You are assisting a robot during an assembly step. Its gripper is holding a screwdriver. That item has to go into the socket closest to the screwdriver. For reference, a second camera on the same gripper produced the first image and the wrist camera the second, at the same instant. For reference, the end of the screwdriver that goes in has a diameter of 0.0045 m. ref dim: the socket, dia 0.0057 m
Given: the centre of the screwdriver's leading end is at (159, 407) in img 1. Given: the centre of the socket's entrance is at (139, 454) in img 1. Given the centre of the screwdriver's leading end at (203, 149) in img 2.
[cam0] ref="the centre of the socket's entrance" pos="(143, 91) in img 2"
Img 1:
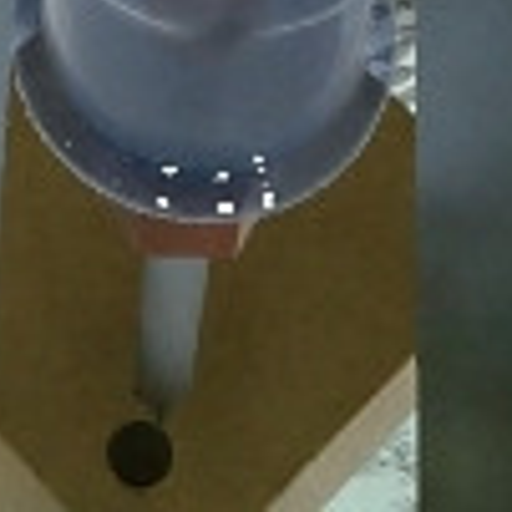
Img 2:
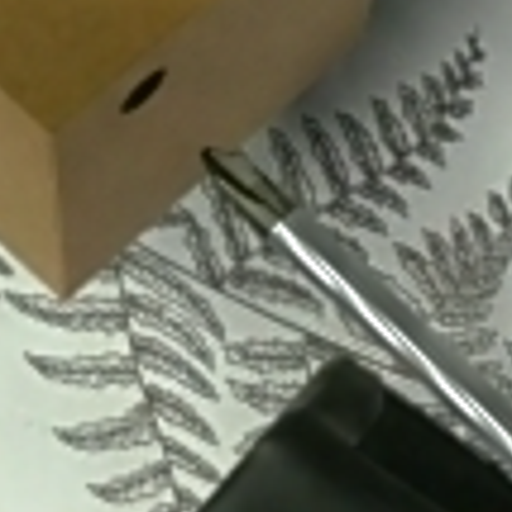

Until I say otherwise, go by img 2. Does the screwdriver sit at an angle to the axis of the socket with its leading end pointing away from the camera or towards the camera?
away
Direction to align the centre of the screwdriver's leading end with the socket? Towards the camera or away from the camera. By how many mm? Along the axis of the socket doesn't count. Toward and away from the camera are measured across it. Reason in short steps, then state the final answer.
Img 2: leading end at (203, 149), socket at (143, 91)
Img 1: leading end at (159, 407), socket at (139, 454)
Let g be the gap along the axis, d the offset away from img 2's camera, and s the offset downward in img 2
s ≈ 0.2 mm
In img 2 it looks 7.1 mm out along the axis: 0.97 g + 0.26 d = 7.1
In img 1 it looks 3.9 mm out along the axis: 0.26 g + 0.91 d - 0.32 s = 3.9
Solving: g = 6.7 mm, d = 2.5 mm
Answer: towards, 2.5 mm
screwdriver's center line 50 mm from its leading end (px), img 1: (181, 218)
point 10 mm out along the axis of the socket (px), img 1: (144, 421)
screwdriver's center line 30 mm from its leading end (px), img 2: (449, 377)
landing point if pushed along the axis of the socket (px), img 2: (147, 97)
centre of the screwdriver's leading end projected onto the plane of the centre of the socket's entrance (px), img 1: (155, 429)
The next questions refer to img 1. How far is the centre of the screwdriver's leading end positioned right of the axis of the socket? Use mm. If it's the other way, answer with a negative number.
1.0
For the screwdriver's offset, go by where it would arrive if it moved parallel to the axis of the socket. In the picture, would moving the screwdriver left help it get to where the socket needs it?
Yes
